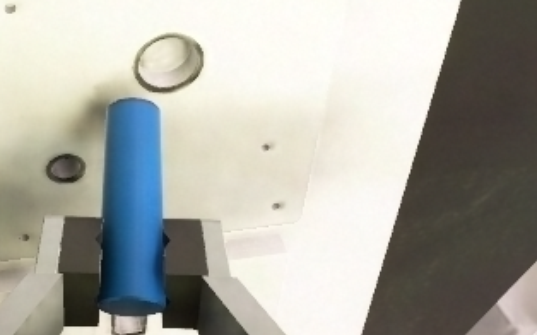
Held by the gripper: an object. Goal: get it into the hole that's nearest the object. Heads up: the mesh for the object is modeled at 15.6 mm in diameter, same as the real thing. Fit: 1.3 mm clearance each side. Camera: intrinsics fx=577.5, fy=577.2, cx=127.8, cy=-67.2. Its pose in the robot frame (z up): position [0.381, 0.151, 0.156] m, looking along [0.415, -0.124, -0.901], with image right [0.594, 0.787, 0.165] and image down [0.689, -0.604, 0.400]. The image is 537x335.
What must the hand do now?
Tilt the object's tail end 15 degrees right and 17 degrees to the near side, pivoting on its leading end. Shift the object 14.1 mm right and 3.3 mm to the near side. Then guide it straight in.
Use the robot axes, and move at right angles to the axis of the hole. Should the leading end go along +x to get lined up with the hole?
Yes
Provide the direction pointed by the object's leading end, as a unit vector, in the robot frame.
[-0.17, 0.34, -0.92]
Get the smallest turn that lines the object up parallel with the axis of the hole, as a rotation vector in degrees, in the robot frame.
[-20, -10, 0]
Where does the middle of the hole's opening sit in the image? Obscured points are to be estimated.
(168, 63)
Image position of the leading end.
(133, 110)
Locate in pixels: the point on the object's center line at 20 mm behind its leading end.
(132, 179)
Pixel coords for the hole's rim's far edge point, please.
(175, 86)
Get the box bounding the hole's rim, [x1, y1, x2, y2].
[138, 38, 198, 88]
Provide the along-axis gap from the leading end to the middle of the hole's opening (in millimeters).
11.0
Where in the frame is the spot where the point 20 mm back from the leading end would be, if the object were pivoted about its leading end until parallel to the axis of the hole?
(146, 163)
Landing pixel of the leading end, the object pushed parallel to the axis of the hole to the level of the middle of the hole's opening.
(127, 86)
